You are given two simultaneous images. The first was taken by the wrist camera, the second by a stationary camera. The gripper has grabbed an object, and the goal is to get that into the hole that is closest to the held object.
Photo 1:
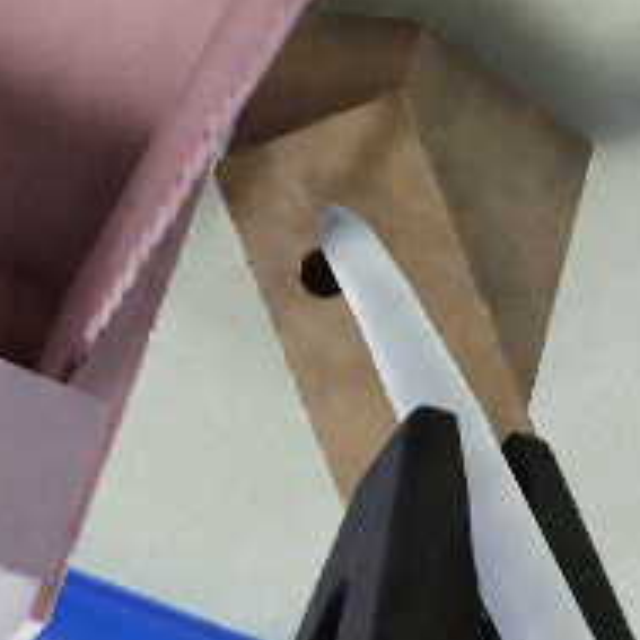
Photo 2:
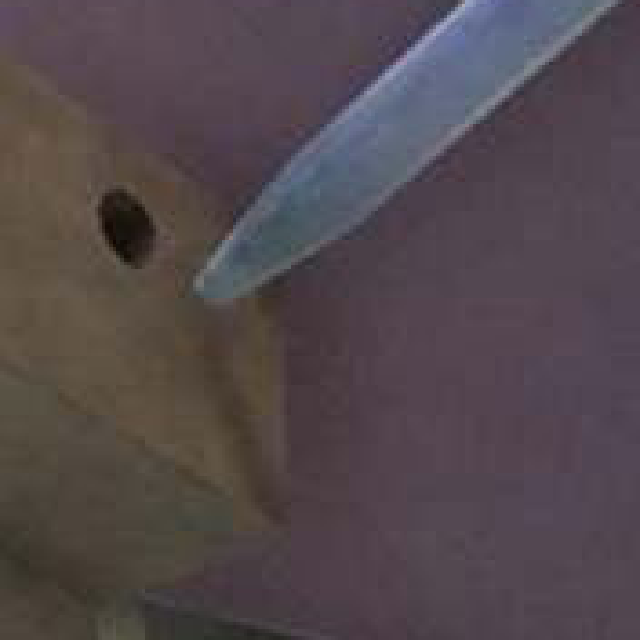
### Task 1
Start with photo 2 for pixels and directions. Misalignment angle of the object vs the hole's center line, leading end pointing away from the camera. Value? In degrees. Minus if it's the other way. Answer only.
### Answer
14
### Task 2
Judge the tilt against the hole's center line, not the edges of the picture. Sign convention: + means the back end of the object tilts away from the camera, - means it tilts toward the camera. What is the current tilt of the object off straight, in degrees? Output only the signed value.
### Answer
-14
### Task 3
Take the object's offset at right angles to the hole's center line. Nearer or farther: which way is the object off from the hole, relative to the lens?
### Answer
Farther
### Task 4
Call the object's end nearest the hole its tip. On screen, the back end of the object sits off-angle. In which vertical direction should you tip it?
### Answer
Down
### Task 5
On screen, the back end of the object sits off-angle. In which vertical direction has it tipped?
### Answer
Up
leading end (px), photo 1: (332, 215)
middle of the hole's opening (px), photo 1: (324, 271)
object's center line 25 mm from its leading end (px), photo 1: (358, 265)
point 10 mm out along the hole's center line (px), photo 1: (324, 269)
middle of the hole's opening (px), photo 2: (128, 229)
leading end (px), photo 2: (212, 290)
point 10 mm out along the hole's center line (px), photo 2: (233, 176)
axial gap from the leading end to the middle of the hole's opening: 2.9 mm
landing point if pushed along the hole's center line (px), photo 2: (183, 304)
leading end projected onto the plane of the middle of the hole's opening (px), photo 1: (332, 217)
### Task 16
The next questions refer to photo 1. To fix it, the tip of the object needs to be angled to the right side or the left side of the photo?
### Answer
It needs to be angled to the right side.
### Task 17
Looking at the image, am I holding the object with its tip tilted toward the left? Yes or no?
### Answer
Yes
